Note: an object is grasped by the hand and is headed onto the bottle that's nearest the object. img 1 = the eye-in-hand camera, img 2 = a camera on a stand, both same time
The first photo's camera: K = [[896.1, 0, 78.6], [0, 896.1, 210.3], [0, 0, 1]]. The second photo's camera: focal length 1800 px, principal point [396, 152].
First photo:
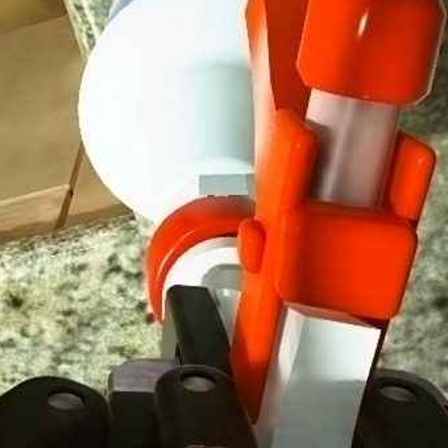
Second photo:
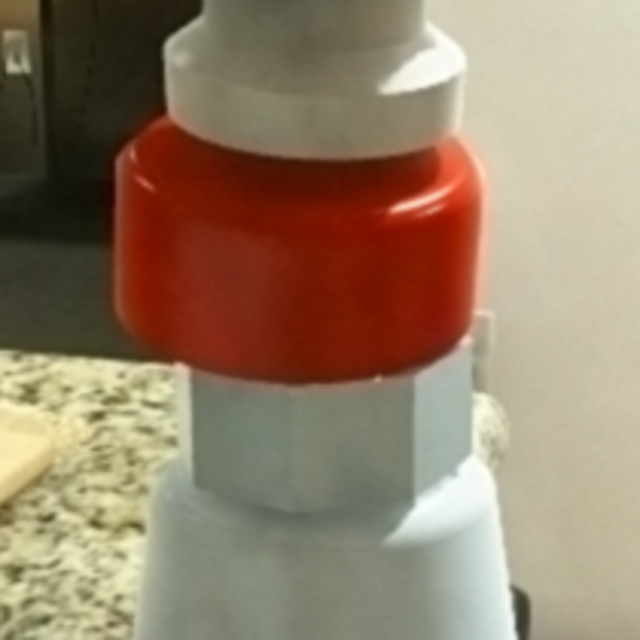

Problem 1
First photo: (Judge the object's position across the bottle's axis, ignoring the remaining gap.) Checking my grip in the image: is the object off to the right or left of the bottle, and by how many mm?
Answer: Left, 1.1 mm
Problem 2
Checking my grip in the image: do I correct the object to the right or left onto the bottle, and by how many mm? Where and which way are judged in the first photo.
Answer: Right, 1.1 mm
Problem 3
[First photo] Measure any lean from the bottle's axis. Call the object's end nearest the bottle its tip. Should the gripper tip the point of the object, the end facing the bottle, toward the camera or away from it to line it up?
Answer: Toward the camera
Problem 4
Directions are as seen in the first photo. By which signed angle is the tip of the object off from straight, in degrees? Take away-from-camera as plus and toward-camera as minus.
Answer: +6.5°
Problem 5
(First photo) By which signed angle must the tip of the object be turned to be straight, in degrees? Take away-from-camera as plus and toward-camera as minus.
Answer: -6.5°
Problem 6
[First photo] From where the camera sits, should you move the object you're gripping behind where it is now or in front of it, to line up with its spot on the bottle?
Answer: In front
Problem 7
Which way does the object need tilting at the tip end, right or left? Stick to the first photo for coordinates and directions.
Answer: Right
